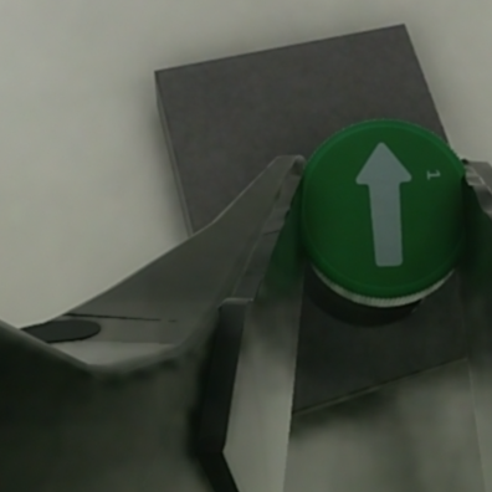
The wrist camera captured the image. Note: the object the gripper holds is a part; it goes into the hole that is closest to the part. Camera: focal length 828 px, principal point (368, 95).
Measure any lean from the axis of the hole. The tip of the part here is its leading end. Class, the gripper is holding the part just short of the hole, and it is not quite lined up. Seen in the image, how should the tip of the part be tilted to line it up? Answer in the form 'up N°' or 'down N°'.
down 7°
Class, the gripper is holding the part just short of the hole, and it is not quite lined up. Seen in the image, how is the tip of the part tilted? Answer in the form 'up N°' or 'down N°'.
up 7°
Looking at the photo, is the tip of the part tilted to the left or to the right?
To the right.
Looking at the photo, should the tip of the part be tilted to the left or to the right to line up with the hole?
To the left.
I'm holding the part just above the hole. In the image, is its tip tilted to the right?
Yes
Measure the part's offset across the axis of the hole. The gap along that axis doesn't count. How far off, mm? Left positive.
2.7 mm
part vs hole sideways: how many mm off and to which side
2.7 mm, left
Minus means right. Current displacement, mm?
2.7 mm
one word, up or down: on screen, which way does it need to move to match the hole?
up
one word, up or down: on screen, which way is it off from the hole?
down
